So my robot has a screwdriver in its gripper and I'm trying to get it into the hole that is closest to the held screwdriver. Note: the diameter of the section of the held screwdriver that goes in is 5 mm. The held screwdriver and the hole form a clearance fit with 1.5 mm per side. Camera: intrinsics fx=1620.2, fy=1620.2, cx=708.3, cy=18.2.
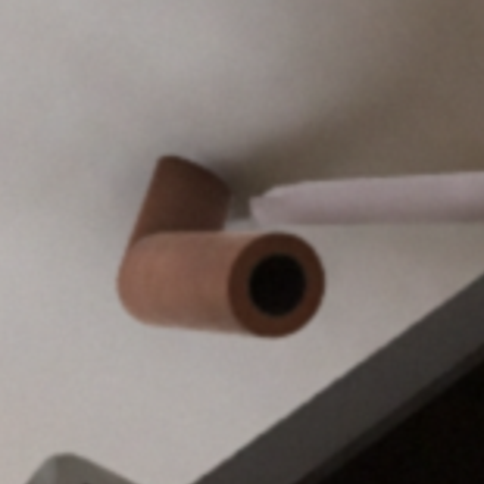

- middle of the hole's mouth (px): [277, 284]
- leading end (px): [252, 205]
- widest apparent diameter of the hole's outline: 61 px
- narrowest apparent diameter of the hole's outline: 54 px
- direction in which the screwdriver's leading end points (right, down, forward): [-0.64, 0.11, 0.76]
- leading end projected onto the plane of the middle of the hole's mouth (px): [192, 208]
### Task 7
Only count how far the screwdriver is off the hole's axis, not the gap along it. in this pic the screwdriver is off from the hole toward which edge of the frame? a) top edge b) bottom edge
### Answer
a
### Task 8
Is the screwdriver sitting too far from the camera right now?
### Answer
No
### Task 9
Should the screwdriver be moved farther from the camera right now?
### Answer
Yes
